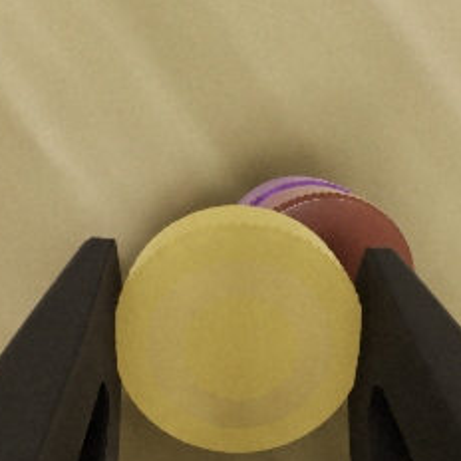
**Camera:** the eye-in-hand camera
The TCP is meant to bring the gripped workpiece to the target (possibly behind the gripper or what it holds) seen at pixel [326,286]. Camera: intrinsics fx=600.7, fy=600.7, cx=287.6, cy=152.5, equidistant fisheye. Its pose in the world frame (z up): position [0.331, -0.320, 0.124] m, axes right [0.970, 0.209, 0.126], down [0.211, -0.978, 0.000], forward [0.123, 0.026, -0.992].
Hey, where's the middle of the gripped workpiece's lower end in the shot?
(236, 316)
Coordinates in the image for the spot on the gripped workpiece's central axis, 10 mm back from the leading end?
(240, 349)
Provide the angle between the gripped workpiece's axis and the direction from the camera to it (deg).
22°
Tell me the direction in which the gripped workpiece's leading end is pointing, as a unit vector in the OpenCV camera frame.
[-0.12, -0.11, 0.99]
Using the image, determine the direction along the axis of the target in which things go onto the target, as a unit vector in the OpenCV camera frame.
[-0.13, 0.00, 0.99]
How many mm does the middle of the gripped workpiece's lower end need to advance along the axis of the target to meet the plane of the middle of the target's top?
14 mm
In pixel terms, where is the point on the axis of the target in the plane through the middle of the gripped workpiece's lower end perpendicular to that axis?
(347, 309)
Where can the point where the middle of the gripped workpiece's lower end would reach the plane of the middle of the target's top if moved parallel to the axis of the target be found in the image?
(232, 291)
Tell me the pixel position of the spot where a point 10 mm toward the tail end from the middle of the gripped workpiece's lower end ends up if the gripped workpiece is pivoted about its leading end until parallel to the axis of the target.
(240, 340)
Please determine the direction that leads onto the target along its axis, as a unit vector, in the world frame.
[0.00, 0.00, -1.00]
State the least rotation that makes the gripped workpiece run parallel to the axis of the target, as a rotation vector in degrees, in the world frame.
[-6, -1, 0]
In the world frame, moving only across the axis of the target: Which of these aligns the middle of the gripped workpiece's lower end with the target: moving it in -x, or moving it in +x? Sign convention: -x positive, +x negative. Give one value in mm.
-14
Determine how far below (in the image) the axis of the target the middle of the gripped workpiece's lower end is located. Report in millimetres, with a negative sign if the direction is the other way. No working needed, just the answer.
0
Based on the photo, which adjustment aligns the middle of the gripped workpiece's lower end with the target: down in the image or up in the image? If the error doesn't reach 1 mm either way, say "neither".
neither
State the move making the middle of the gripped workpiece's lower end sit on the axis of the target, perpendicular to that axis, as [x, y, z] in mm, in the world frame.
[14.0, 3.5, 0.0]
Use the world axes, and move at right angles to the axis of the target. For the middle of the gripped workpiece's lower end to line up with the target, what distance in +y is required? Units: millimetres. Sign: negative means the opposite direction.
3
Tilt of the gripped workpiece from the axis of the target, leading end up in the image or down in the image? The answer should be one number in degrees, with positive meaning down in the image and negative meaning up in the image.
-6
